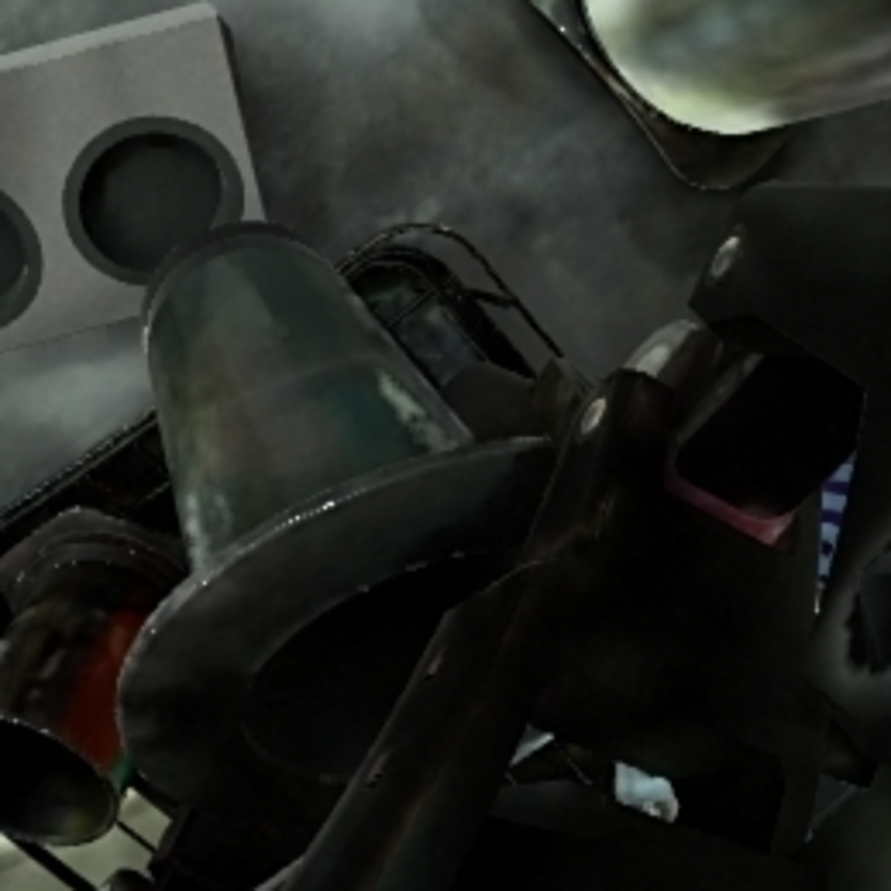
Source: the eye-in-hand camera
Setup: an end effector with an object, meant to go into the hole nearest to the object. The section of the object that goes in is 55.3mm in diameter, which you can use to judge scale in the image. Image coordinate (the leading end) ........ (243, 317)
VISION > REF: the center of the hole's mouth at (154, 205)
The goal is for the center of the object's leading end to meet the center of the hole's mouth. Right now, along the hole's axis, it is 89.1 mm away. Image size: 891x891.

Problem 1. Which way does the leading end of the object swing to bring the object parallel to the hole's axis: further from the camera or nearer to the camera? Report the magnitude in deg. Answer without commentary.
nearer, 6 degrees
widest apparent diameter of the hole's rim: 150 px
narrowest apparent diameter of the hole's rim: 139 px
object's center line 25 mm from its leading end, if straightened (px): (266, 371)
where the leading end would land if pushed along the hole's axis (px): (191, 190)
